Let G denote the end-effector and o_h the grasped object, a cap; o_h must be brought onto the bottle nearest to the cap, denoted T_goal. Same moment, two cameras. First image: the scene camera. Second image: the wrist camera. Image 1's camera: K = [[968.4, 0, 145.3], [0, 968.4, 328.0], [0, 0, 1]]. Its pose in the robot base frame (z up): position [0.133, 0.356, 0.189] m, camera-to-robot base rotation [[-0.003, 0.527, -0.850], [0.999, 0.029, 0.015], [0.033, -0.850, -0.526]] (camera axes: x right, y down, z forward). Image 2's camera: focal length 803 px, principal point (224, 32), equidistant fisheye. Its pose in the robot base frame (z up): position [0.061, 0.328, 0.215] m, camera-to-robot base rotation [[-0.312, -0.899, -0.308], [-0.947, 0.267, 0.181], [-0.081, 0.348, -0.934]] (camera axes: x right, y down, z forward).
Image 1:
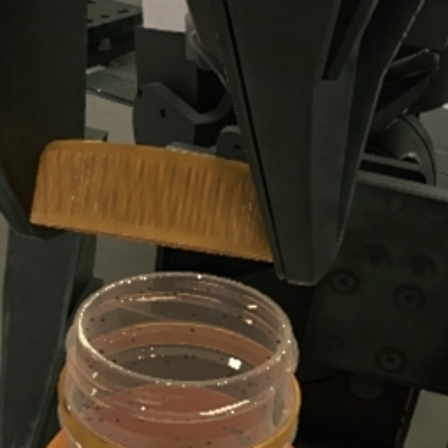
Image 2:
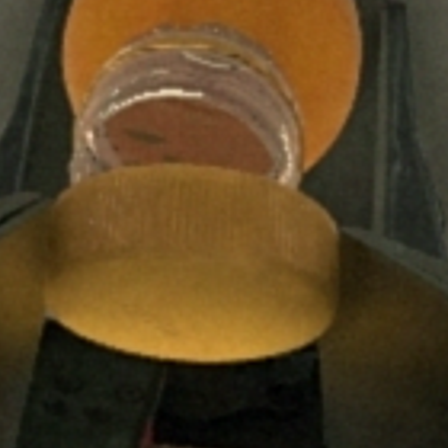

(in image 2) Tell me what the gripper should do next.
Tilt the cap's rear end 7.0° to the left and 27.5° toward the viewer, pivoting on its leading end. Shift the cap 4 mm to the left and 1 mm away from the viewer. Then guide it straight on.

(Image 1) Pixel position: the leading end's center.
(163, 243)

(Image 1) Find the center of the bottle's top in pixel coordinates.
(183, 323)

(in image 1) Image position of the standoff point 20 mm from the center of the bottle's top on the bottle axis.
(190, 207)

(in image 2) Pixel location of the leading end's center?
(192, 239)

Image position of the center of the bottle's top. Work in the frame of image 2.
(178, 189)

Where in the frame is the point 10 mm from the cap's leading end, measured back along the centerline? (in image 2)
(187, 304)

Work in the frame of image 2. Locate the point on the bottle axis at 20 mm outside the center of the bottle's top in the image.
(158, 266)

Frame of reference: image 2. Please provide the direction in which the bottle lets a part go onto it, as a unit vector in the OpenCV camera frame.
[0.08, -0.35, 0.93]

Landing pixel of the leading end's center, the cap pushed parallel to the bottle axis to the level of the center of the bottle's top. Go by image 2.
(202, 189)

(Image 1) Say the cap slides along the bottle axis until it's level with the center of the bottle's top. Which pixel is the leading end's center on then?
(159, 319)
